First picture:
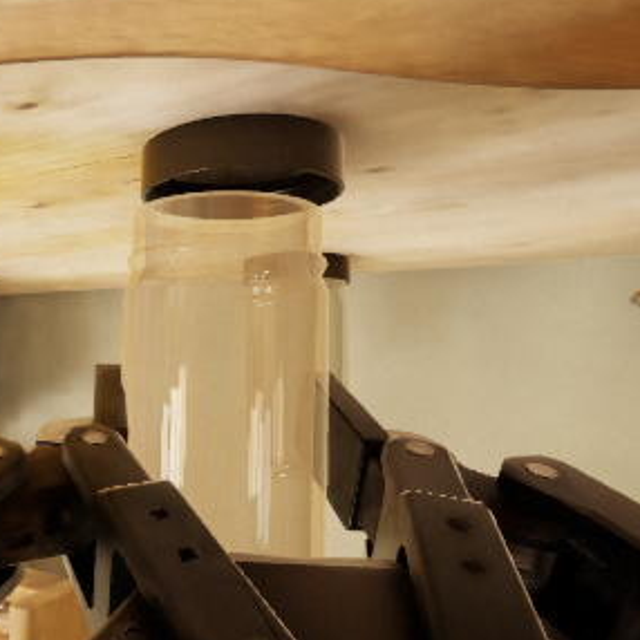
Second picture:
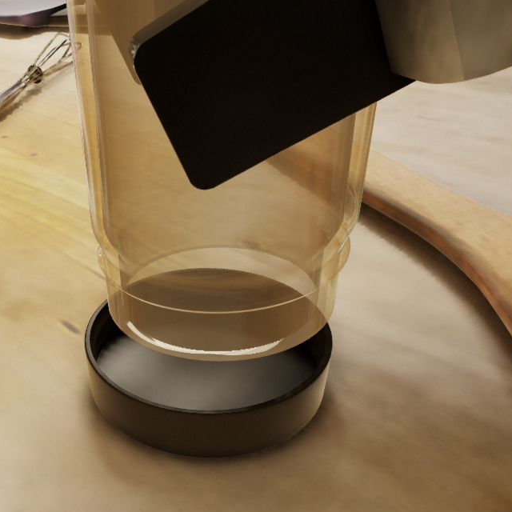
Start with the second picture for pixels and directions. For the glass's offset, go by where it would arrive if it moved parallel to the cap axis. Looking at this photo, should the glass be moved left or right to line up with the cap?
It should be moved left.

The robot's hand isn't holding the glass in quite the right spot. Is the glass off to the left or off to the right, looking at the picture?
It's off to the right.

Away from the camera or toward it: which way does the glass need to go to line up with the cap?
toward

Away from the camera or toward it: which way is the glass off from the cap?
away

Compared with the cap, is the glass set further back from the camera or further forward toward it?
Further back
